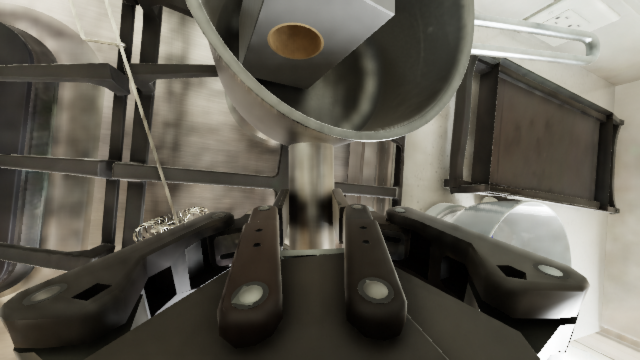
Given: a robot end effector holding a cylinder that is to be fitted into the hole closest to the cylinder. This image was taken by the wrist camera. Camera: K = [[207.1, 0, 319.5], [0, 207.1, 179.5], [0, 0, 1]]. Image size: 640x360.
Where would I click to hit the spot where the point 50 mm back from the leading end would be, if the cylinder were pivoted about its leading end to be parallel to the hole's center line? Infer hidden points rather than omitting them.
(311, 218)

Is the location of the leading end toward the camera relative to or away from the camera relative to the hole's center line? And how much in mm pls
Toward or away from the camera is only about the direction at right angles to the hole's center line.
away, 9.1 mm

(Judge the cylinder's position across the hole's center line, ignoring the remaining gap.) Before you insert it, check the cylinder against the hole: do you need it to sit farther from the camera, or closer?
Closer

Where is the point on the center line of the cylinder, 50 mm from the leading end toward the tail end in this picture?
(312, 219)

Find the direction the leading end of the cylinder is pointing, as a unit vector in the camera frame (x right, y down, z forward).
[-0.01, -1.00, 0.04]

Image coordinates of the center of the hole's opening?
(296, 43)

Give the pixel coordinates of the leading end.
(311, 147)

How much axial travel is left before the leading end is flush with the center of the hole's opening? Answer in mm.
65.4 mm

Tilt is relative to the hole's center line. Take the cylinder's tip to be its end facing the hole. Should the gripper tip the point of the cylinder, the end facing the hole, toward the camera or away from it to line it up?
Toward the camera

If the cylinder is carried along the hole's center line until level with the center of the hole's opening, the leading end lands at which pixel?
(311, 52)

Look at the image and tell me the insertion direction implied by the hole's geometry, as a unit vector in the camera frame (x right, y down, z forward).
[0.00, -1.00, -0.01]
